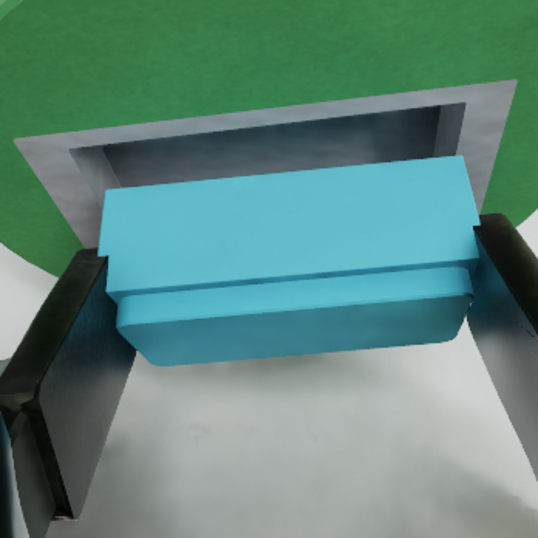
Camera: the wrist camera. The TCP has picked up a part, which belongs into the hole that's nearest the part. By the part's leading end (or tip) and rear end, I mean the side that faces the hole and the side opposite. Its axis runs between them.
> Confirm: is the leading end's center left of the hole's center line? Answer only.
No
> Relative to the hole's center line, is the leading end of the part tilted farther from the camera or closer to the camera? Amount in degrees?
4.8° closer
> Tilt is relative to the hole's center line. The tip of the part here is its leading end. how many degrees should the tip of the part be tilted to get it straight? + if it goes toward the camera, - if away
-4.8°
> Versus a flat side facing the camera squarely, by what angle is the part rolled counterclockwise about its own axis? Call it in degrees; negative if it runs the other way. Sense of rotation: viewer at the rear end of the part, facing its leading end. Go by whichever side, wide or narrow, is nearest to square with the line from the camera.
2.8
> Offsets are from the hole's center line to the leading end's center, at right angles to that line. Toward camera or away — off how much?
5 mm away from the camera.
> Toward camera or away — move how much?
5 mm toward the camera.
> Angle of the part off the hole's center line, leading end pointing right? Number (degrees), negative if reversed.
1.4
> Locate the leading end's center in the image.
(289, 213)
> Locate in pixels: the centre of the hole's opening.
(276, 186)
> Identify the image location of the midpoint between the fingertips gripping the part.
(292, 260)
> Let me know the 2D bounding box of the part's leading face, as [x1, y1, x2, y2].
[104, 154, 463, 260]
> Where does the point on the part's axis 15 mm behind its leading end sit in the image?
(294, 286)
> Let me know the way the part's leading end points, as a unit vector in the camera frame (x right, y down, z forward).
[-0.06, -0.82, 0.57]
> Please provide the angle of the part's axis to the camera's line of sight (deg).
62.8
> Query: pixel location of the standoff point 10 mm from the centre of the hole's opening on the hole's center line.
(280, 230)
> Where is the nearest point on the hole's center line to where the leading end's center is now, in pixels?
(277, 201)
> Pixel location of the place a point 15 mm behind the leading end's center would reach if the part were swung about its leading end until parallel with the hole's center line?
(296, 283)
